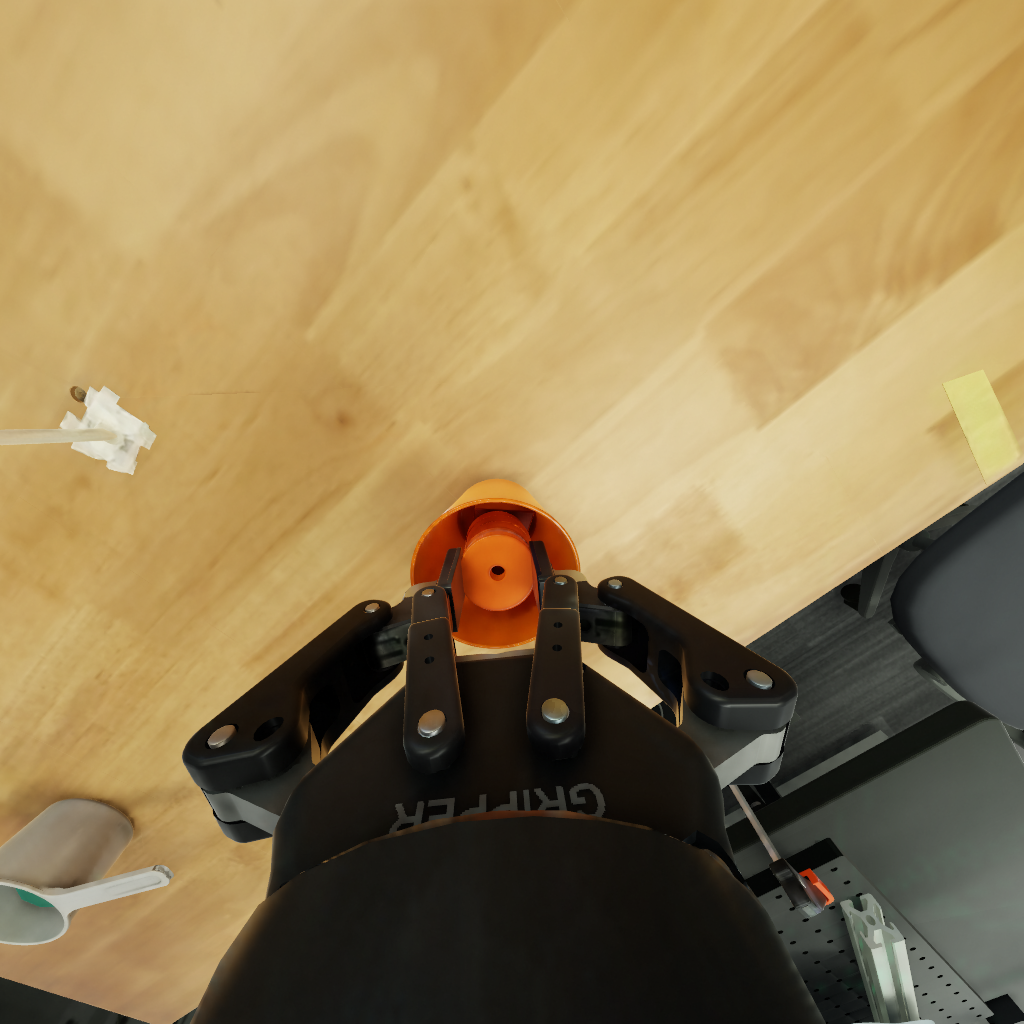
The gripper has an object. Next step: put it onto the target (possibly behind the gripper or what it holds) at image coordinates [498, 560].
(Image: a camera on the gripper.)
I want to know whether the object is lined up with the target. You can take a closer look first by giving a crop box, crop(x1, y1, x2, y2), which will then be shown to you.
crop(430, 490, 570, 630)
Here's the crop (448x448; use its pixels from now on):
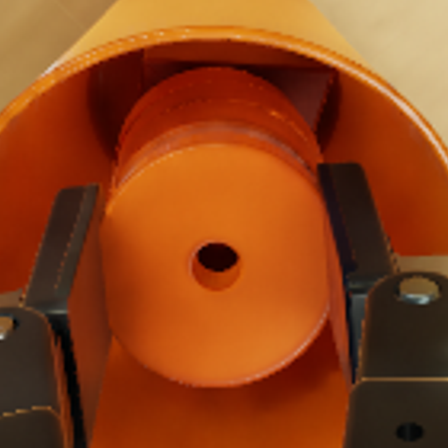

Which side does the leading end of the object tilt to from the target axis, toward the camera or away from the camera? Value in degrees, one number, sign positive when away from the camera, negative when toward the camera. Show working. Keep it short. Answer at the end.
Leading end at (218, 248)
10 mm back along its center line: (217, 267)
If it were straight, that would be at (218, 281)
The difference has a component of 13.7 px toward the camera
At about 6.05 px/mm, that's 13.7 / 6.05 = 2.3 mm
Its back end leans asin(2.3 / 10) = 13° that way, so its leading end points away from the camera
So: 13

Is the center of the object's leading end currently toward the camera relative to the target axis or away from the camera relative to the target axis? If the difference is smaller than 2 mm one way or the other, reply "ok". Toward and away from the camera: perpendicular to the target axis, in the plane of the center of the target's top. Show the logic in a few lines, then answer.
Leading end at (218, 248), target at (219, 227)
Gap along the axis ≈ 7.4 mm
Pushed straight on, it lands at (218, 226)
Its miss has a component of 0.4 px toward the camera
Scale that way ≈ 5.57 px/mm
Offset = 0.4 / 5.57 = 0.1 mm
So: ok
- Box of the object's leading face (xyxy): [100, 131, 335, 363]
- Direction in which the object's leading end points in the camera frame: [-0.03, -0.10, 0.99]
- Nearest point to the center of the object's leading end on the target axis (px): (219, 249)
